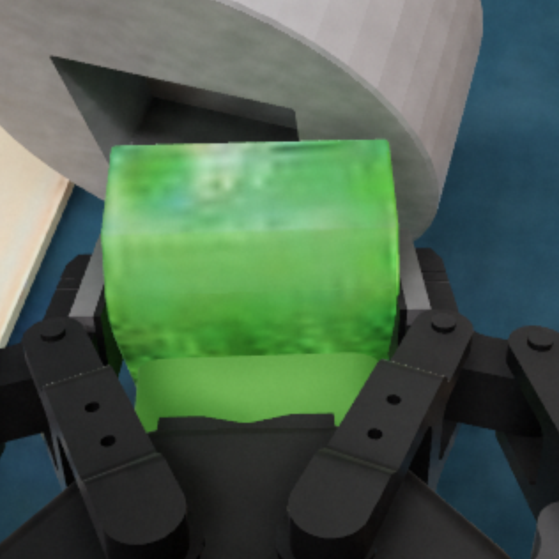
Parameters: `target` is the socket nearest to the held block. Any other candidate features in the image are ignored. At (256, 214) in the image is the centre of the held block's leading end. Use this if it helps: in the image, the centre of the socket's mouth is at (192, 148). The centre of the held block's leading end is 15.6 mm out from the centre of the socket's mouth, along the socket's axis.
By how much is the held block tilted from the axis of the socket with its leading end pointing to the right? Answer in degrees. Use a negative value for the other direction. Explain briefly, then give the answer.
Leading end at (256, 214)
50 mm back along its center line: (257, 402)
If it were straight, that would be at (187, 401)
The difference has a component of 61.1 px to the right
At about 4.4 px/mm, that's 61.1 / 4.4 = 13.9 mm
Its tail end leans asin(13.9 / 50) = 16° that way, so its leading end points to the left
Answer: -16

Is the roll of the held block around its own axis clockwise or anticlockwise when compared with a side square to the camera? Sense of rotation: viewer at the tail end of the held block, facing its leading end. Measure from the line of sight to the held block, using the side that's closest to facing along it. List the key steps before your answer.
Across its leading end, its midline runs from (133, 218) to (379, 211)
Square to the camera, that would run from (132, 215) to (378, 214)
So it's rolled about 3° anticlockwise
Answer: Anticlockwise

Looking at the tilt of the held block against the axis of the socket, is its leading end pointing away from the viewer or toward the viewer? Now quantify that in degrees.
13 degrees away

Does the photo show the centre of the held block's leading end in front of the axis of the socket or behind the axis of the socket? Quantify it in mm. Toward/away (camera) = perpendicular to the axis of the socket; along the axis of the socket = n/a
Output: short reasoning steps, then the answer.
Leading end at (256, 214), socket at (192, 148)
Gap along the axis ≈ 15.6 mm
Pushed straight in, it lands at (275, 163)
Its miss has a component of 16.8 px toward the viewer
Scale that way ≈ 1.67 px/mm
Offset = 16.8 / 1.67 = 10.1 mm
Answer: 10.1 mm in front

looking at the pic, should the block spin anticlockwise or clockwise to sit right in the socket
anticlockwise

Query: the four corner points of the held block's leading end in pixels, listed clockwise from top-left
(110, 143), (389, 136), (371, 270), (151, 276)

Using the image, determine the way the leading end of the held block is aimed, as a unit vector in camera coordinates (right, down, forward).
[-0.04, -0.84, 0.55]
